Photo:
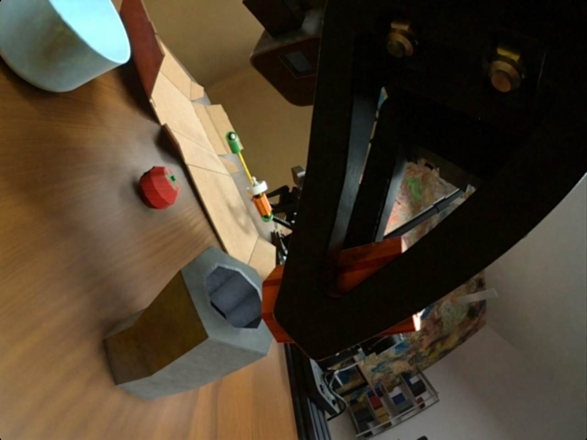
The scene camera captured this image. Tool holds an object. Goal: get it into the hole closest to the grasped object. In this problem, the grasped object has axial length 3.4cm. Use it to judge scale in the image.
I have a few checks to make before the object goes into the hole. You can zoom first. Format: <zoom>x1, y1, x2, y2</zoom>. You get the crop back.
<zoom>150, 220, 350, 420</zoom>
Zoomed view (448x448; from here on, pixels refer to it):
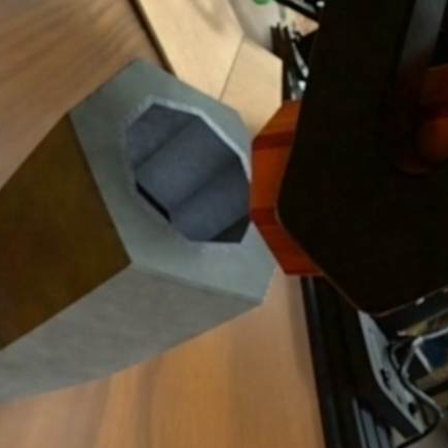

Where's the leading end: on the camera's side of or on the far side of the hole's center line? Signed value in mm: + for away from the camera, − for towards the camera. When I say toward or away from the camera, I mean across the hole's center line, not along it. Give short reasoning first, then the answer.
Leading end at (303, 190), hole at (194, 172)
Gap along the axis ≈ 15.4 mm
Pushed straight in, it lands at (224, 243)
Its miss has a component of 20.1 px towards the camera
Scale that way ≈ 4.47 px/mm
Offset = 20.1 / 4.47 = 4.5 mm
Answer: -4.5

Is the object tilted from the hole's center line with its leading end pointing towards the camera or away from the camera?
Away

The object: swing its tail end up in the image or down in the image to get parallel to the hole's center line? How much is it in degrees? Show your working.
Leading end at (303, 190)
10 mm back along its center line: (376, 182)
If it were straight, that would be at (363, 147)
The difference has a component of 33.7 px down in the image
At about 8.57 px/mm, that's 33.7 / 8.57 = 3.9 mm
Its tail end leans asin(3.9 / 10) = 23° that way, so its leading end points up in the image
Answer: Up, 23 degrees
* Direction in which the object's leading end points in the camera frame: [-0.85, 0.26, 0.46]
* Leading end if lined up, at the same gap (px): (266, 114)
